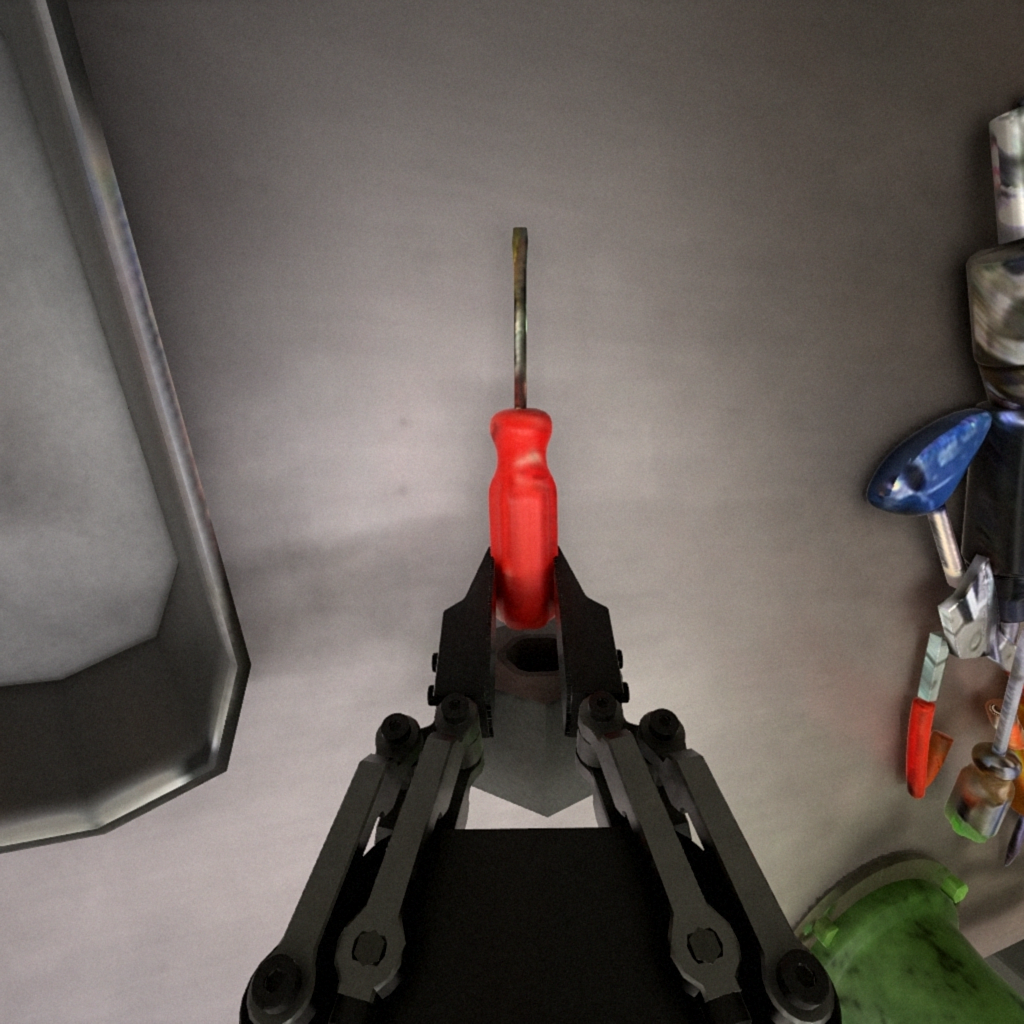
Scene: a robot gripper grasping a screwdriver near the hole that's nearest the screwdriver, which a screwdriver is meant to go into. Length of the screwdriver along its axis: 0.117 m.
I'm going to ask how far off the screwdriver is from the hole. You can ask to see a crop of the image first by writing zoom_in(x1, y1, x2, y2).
zoom_in(370, 400, 740, 770)
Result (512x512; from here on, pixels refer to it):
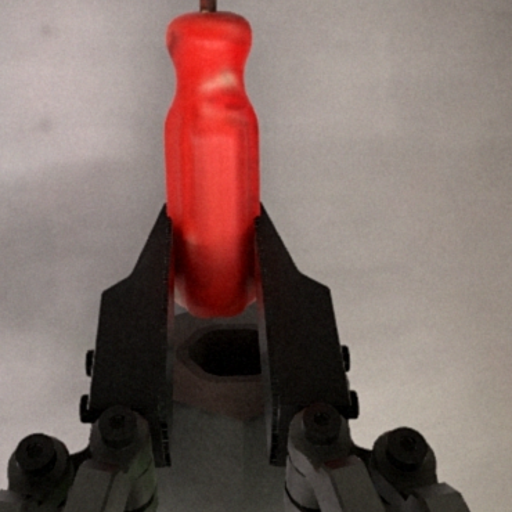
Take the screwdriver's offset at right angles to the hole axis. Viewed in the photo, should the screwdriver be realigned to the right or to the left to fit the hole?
Right
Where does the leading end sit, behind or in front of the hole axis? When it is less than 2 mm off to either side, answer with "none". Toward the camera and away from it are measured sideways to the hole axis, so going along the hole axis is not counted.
Behind
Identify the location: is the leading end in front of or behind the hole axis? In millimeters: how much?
5.6 mm behind
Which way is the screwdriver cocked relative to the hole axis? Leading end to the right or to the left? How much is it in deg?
0°
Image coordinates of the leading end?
(216, 306)
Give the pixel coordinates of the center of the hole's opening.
(235, 351)
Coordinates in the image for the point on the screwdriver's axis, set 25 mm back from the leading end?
(213, 206)
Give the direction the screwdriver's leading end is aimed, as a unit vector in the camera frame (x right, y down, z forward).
[0.03, 0.96, 0.27]
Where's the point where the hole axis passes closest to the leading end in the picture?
(234, 317)
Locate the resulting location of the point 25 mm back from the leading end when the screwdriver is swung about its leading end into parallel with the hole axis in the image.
(213, 206)
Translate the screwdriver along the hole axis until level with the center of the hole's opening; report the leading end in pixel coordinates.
(216, 339)
